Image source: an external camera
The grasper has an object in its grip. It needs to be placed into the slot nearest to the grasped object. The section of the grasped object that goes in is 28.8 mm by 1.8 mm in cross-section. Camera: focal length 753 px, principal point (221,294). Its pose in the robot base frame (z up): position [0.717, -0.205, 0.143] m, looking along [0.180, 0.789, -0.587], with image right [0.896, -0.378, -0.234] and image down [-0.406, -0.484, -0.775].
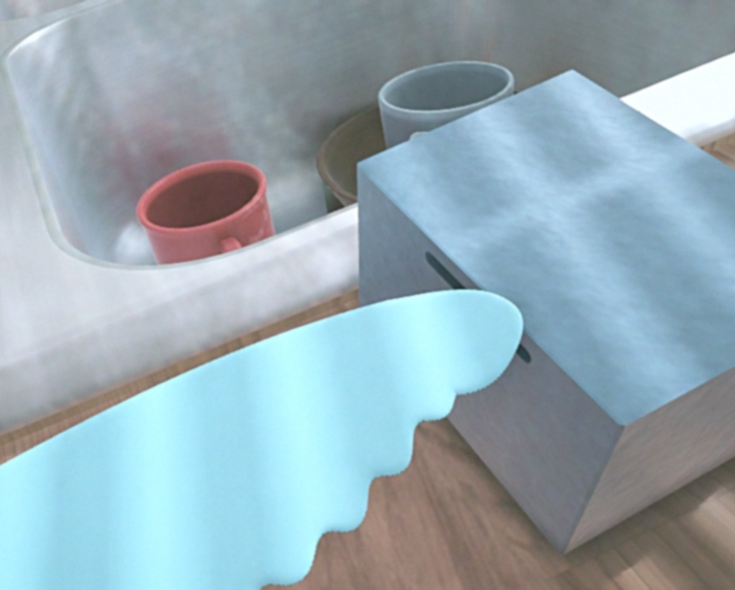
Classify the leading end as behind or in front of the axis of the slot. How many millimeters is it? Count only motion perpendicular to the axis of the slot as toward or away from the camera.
In front, 18.0 mm
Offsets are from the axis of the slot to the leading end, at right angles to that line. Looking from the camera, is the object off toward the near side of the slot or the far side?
Near side
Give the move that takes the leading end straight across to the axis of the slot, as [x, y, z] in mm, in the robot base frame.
[0.0, 14.8, -10.8]
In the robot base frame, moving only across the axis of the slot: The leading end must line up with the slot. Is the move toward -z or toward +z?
-z
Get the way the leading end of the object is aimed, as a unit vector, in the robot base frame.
[1.00, 0.02, 0.00]
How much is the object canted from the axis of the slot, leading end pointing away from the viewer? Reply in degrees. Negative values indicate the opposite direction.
1
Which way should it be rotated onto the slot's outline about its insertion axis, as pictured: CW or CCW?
CCW
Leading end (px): (514,306)
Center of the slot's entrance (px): (474,303)
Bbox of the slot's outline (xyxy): [425, 253, 531, 361]
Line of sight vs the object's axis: 60°
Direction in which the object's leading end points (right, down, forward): [0.89, -0.42, 0.20]
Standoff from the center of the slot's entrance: 3.3 mm
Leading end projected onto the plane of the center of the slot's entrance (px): (531,297)
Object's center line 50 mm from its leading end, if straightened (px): (234,444)
